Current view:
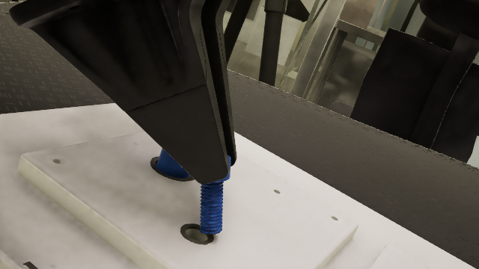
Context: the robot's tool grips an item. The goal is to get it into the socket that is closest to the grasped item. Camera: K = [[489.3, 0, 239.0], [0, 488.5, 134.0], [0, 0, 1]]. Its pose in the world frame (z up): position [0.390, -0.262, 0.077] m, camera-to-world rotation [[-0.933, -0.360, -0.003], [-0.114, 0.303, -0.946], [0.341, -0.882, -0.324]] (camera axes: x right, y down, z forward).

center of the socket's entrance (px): x=197, y=233
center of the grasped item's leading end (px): x=211, y=230
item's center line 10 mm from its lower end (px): x=211, y=204
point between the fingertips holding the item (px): x=218, y=173
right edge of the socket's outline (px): x=208, y=238
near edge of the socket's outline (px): x=194, y=239
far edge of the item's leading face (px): x=212, y=226
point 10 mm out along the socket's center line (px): x=205, y=211
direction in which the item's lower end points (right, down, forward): [-0.03, 0.99, 0.16]
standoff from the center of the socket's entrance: 2.6 mm
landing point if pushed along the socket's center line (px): x=208, y=236
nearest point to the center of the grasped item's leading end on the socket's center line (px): x=199, y=227
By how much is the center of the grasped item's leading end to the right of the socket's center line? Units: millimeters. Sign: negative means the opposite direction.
4.4
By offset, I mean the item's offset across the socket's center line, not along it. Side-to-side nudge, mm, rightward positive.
-4.4 mm
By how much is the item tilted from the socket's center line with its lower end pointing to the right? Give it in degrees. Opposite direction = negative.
19
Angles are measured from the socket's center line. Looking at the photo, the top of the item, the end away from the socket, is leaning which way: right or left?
left
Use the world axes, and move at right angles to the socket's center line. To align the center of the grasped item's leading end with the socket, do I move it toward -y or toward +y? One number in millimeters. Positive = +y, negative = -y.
1.0
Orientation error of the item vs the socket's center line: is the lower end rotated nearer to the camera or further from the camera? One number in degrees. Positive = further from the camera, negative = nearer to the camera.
-9
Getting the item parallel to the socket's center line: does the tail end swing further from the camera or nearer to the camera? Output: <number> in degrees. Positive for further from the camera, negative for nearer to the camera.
-9
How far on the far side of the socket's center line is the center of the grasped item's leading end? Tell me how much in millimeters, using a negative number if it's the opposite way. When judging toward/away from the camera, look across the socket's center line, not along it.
1.1
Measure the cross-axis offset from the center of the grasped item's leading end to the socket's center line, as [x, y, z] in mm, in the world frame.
[4.4, 1.0, 0.0]
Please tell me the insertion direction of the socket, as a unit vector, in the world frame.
[0.00, 0.00, -1.00]
